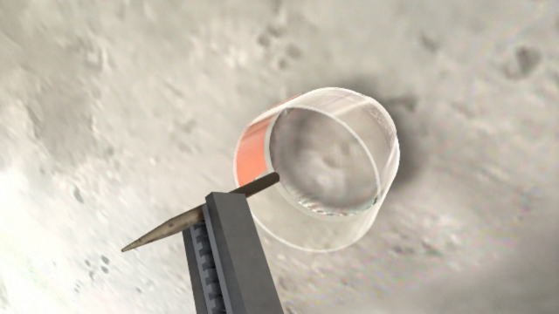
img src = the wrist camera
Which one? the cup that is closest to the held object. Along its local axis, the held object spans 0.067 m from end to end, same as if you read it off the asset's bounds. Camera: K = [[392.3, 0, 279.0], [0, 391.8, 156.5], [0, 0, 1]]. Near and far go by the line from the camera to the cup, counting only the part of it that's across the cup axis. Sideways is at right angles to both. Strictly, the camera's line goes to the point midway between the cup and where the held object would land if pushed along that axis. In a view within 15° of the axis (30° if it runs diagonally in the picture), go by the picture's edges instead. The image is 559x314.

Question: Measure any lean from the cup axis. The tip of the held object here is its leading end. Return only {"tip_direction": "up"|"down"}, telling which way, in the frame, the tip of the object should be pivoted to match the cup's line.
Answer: {"tip_direction": "up"}
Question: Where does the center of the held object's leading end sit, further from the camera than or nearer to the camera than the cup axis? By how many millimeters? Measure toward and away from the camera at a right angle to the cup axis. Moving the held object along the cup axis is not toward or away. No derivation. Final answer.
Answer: 5.7 mm further
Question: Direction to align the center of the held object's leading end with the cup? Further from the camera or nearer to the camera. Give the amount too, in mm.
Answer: 5.7 mm nearer
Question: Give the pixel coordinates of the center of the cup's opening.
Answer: (300, 183)
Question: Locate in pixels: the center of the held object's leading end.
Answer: (275, 177)
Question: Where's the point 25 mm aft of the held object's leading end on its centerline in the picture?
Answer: (233, 197)
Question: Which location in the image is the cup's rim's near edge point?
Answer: (354, 136)
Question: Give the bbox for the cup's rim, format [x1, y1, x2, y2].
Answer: [235, 108, 376, 250]
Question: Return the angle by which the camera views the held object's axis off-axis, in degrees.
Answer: 37
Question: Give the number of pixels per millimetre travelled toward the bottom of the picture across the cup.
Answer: 2.7
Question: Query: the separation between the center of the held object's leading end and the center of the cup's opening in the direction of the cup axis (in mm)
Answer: 1.5
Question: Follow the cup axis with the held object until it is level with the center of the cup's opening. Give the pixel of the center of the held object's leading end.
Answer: (277, 175)
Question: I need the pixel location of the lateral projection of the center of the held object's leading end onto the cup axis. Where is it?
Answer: (298, 184)
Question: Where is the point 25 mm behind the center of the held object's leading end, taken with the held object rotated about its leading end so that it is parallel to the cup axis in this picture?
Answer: (239, 206)
